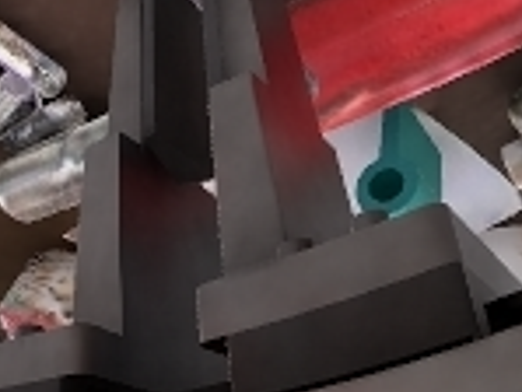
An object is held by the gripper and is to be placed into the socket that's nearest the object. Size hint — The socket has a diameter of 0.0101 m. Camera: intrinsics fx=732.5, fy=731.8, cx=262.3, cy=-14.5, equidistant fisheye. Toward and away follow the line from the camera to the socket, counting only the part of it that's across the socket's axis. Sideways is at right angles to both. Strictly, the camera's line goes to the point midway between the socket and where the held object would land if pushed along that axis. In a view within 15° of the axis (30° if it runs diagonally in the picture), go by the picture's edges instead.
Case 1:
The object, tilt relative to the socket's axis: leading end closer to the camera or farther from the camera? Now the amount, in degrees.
Unclear from this view: probably between 17.0° closer and 24.0° farther. I'd look again from closer, or from another side.
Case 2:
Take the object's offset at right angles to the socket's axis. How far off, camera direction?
1.7 mm too close to the camera.
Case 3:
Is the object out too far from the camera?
No
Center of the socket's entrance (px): (386, 184)
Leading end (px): (301, 92)
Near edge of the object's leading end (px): (310, 104)
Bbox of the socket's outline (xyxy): [368, 168, 404, 202]
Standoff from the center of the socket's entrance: 48.2 mm
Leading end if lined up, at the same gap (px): (302, 83)
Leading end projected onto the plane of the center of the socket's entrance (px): (385, 192)
